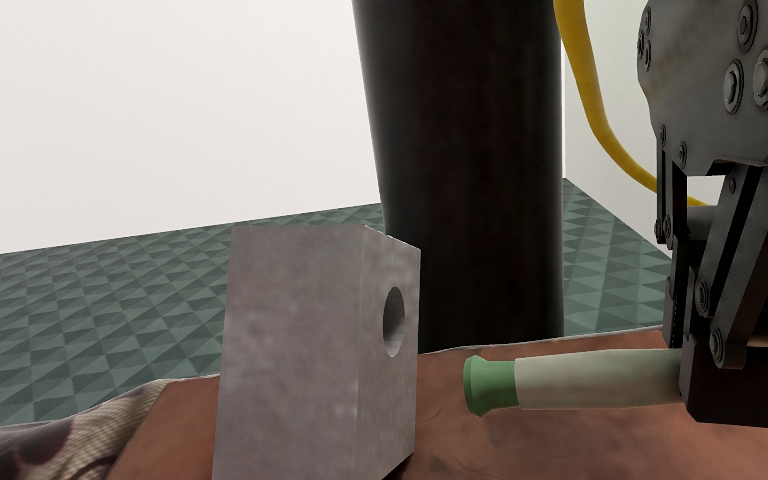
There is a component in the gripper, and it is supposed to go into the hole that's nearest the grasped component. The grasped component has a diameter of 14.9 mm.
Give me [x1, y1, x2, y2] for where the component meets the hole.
[280, 90, 670, 480]
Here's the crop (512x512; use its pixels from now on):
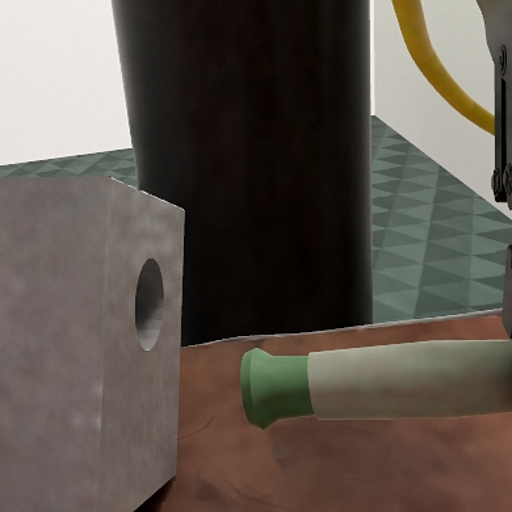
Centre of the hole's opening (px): (150, 303)
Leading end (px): (250, 388)
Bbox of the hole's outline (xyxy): [134, 257, 163, 350]
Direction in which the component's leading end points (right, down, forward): [-0.92, 0.15, 0.37]
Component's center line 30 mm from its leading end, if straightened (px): (421, 404)
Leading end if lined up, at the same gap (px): (254, 309)
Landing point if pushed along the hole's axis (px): (142, 379)
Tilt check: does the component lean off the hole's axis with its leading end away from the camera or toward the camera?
Away
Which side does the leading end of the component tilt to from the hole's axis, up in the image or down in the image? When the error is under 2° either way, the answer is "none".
Down
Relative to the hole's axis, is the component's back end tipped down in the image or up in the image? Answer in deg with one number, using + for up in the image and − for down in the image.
8
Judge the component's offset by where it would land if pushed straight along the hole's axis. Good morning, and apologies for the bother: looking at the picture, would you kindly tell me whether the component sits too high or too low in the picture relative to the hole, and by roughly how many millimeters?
Too low, by 15 mm
